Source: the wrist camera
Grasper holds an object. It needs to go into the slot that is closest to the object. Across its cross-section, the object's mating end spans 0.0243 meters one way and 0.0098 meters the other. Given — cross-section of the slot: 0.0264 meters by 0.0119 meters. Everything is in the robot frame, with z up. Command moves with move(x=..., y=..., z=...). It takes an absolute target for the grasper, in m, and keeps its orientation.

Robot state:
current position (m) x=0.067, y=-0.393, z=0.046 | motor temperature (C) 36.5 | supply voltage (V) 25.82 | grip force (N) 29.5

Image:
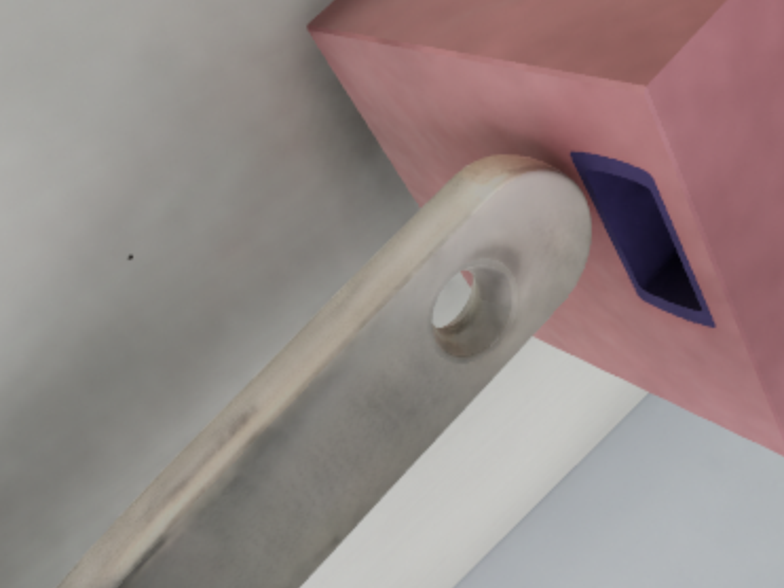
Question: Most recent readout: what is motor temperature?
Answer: 36.5 C
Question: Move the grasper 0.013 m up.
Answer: move(x=0.067, y=-0.393, z=0.059)
